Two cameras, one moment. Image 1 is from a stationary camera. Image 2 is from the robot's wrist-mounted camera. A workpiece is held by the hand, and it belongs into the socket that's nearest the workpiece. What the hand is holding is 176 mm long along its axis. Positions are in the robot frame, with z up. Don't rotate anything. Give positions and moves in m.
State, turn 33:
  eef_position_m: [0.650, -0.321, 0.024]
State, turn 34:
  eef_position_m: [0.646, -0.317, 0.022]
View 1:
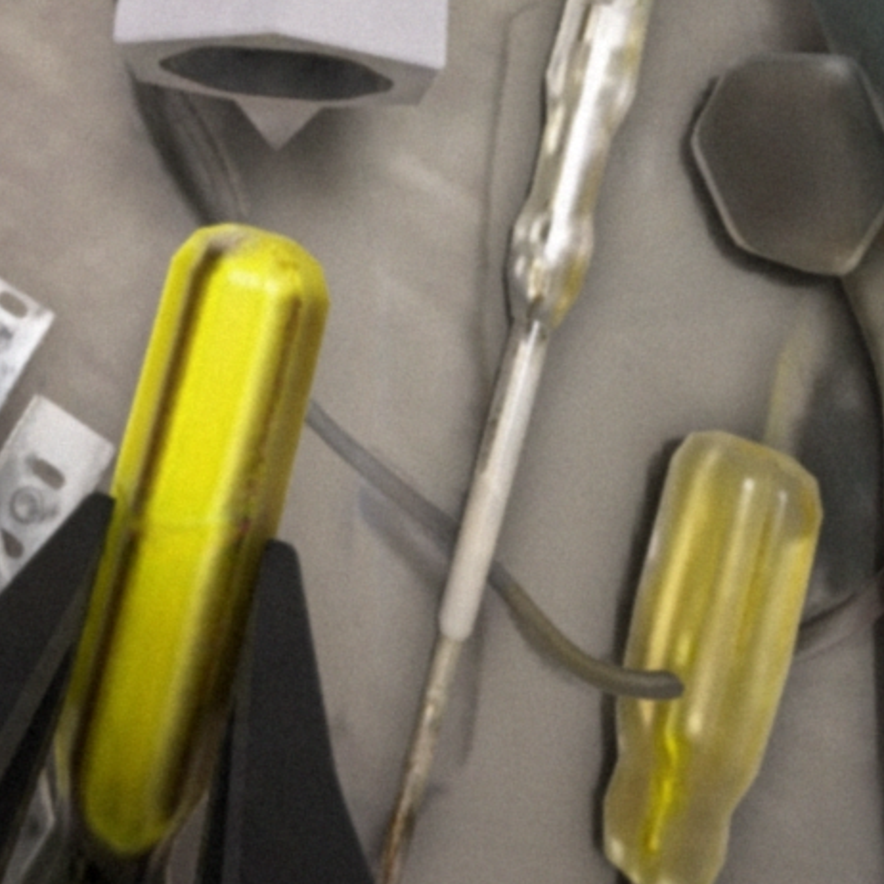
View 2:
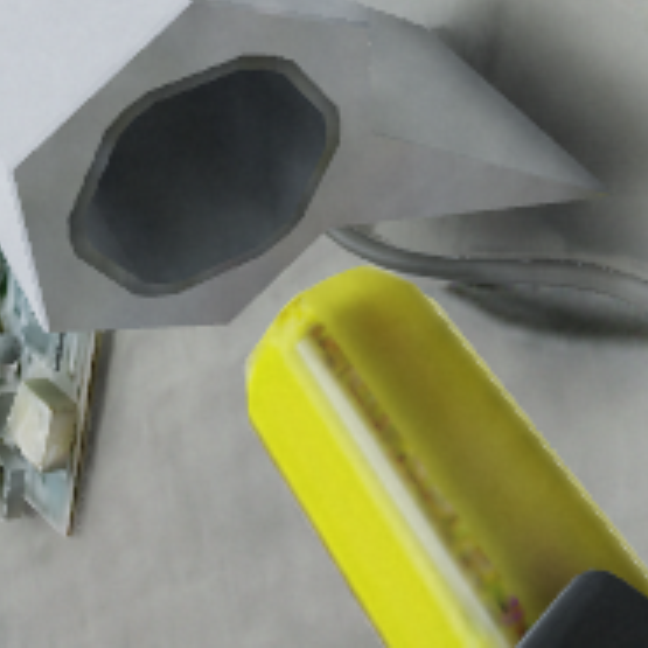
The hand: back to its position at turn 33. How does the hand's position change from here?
[0.004, -0.004, 0.002]
